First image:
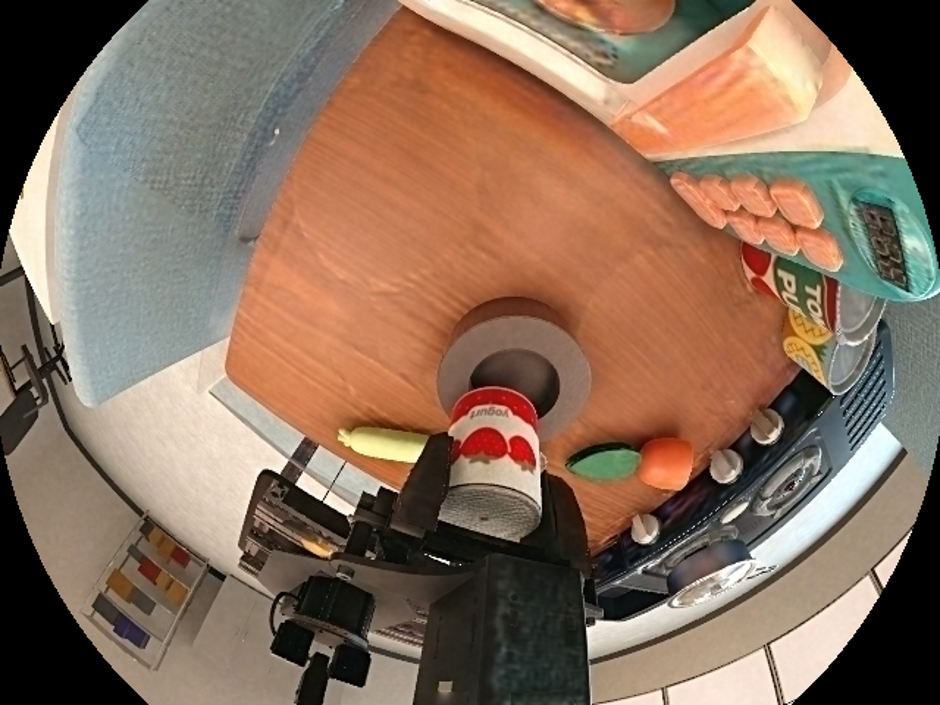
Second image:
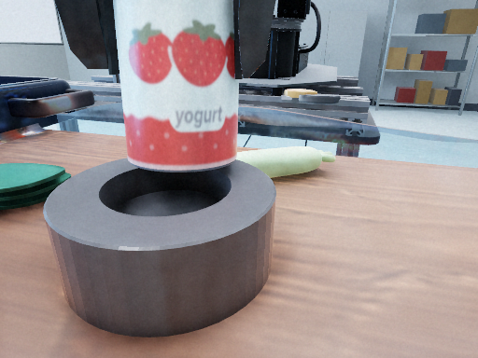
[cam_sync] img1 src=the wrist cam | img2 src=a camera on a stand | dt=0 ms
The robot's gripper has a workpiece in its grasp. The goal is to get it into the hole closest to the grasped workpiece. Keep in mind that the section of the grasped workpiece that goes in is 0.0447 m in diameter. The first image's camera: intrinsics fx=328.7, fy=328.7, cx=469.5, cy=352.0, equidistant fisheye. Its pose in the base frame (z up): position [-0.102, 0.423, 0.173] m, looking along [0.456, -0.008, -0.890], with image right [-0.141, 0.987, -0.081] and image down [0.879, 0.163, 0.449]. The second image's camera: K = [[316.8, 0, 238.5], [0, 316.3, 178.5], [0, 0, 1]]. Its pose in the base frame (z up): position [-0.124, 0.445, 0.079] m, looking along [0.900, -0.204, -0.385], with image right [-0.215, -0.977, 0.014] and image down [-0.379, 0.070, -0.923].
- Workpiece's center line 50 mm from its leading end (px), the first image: (487, 497)
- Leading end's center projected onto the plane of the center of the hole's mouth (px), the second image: (184, 168)
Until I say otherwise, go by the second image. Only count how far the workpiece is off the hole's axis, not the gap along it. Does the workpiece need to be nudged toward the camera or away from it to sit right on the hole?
Toward it
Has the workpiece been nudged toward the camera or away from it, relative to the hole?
Away from it
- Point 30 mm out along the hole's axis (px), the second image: (161, 103)
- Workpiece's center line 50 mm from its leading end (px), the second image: (179, 27)
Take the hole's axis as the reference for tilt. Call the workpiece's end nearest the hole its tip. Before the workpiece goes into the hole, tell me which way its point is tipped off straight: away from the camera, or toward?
Toward
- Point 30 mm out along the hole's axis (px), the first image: (516, 427)
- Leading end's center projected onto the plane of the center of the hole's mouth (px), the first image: (494, 413)
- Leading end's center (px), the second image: (183, 158)
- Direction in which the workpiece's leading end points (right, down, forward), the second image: [-0.02, 0.95, 0.30]
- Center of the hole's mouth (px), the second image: (167, 185)
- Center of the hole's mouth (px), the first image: (514, 390)
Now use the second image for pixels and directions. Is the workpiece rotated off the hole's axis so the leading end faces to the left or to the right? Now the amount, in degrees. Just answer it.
Left, 1°
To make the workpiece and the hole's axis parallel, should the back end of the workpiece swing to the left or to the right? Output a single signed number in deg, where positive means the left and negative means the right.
1
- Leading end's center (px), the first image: (494, 418)
